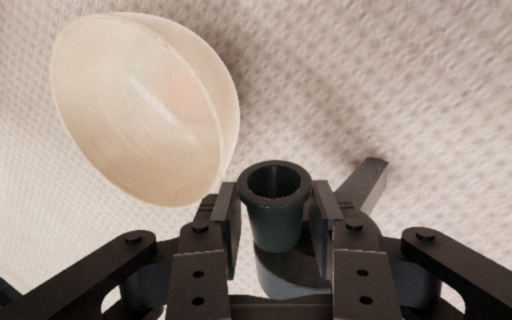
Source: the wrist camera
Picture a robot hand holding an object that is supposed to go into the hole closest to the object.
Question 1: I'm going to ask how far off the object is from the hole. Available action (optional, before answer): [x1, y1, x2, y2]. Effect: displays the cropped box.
[210, 90, 440, 320]
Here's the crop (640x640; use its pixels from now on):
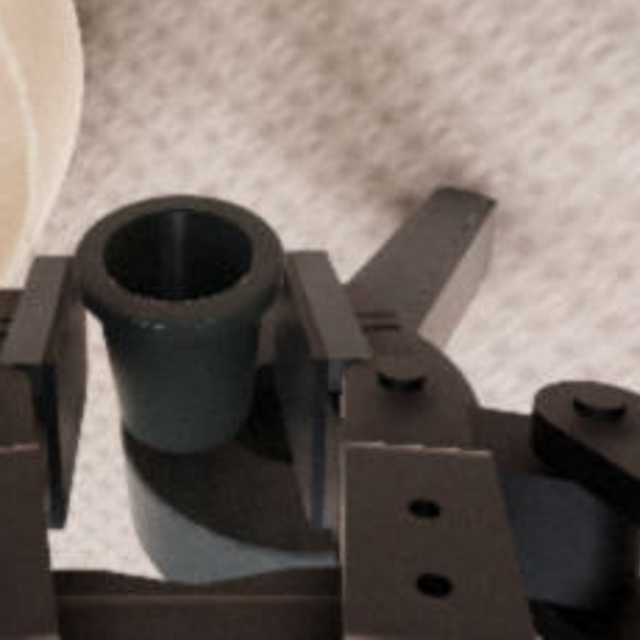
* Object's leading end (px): (184, 407)
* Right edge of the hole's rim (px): (374, 407)
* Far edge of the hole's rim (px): (292, 359)
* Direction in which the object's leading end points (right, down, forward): [0.06, 0.82, 0.56]
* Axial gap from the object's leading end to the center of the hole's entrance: 6 mm
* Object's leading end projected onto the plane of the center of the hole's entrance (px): (186, 433)
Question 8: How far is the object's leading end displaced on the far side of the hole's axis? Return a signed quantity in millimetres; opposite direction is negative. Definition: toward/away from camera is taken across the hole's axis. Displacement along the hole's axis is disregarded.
-5
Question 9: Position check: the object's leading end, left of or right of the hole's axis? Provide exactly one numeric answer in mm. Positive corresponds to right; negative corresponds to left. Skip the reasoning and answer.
-18
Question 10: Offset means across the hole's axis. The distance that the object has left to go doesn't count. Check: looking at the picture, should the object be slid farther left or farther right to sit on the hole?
Farther right
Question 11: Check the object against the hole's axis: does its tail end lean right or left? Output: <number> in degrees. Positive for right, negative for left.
2
